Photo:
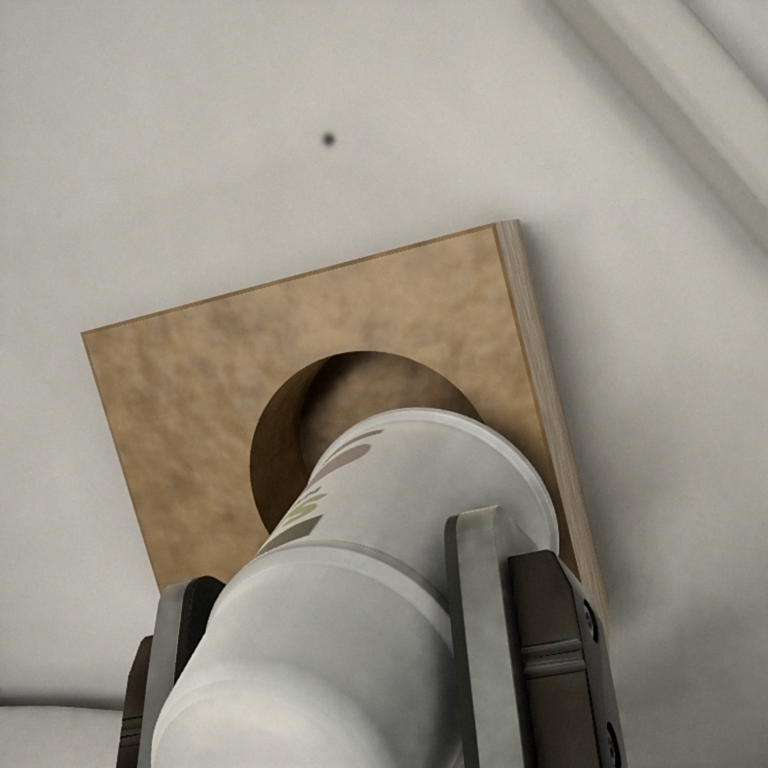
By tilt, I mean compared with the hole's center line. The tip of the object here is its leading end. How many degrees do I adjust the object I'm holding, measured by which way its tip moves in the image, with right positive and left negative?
-3°
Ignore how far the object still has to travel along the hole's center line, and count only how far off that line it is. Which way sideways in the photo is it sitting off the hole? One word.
right
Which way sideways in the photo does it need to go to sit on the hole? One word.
left
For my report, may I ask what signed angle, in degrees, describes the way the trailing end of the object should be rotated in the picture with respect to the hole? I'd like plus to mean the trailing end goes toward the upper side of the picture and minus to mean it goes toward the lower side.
+4°
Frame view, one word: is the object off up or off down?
down
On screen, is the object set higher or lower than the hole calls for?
lower
